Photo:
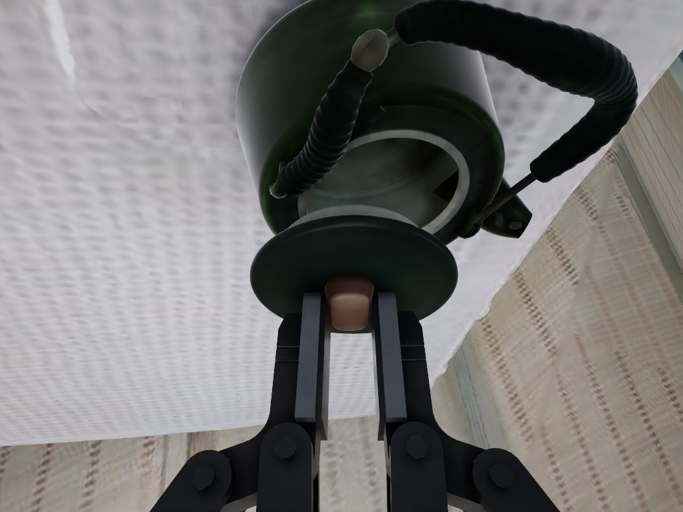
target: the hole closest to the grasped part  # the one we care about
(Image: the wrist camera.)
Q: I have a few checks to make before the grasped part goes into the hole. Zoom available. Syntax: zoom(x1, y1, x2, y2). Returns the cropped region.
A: zoom(180, 60, 570, 450)
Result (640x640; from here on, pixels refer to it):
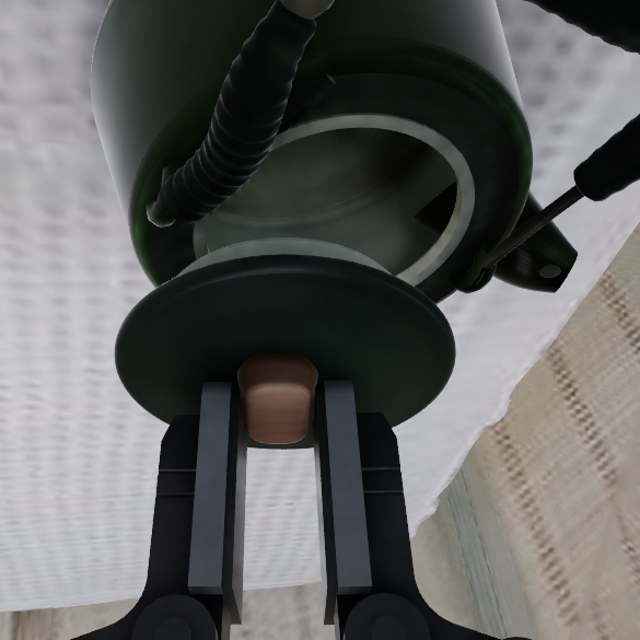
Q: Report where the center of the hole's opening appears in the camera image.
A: (335, 232)
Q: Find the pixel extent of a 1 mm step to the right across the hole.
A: 4.8
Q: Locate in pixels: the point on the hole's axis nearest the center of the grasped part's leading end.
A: (355, 307)
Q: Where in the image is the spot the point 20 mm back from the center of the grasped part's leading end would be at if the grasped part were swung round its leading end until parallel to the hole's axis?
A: (301, 405)
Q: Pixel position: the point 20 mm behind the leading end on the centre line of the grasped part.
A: (284, 407)
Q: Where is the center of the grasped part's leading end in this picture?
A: (283, 316)
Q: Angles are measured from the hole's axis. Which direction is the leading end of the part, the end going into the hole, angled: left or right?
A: right
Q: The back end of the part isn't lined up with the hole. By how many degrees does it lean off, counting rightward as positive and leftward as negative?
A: -9°
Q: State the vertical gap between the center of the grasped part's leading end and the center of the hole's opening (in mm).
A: 20.1 mm
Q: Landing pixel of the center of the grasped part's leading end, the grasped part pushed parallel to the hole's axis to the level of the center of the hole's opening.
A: (268, 241)
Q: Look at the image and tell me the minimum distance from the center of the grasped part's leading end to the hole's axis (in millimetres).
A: 14.1 mm
